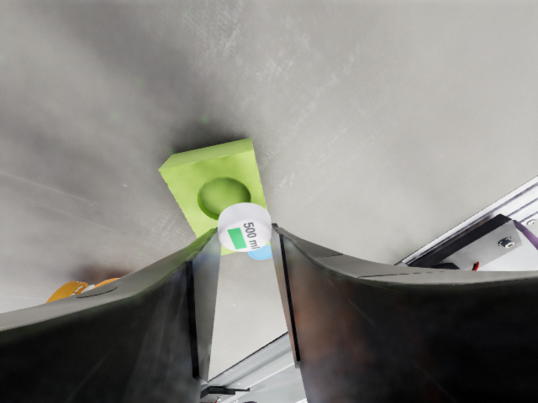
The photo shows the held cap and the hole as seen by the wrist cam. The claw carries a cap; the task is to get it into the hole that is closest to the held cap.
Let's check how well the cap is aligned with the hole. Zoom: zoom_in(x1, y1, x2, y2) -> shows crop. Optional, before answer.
zoom_in(160, 110, 330, 280)
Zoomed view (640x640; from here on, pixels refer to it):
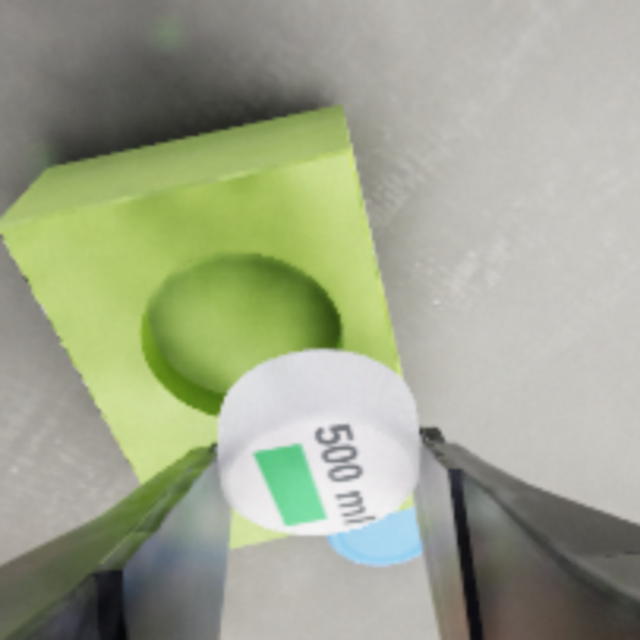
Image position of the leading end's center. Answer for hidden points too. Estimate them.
(319, 422)
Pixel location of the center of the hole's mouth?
(245, 343)
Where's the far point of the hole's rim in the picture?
(244, 420)
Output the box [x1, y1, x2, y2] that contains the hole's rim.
[141, 252, 344, 420]
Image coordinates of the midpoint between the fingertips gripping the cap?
(321, 428)
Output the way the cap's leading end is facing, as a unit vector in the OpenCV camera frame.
[-0.13, -0.66, 0.74]
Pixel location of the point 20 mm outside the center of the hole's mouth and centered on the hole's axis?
(236, 414)
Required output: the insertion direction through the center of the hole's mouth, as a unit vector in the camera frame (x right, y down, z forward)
[-0.13, -0.55, 0.83]
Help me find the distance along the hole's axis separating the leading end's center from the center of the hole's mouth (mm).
15.5
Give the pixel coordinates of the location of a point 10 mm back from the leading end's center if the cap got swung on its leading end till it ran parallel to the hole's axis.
(321, 463)
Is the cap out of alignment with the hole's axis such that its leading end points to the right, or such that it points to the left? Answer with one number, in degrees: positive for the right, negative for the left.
-1
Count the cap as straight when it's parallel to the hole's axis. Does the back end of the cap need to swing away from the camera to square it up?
No
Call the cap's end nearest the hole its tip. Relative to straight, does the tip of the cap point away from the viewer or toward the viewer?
toward
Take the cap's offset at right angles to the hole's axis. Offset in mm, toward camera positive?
-5.0 mm
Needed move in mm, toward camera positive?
5.0 mm
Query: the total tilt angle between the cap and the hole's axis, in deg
8
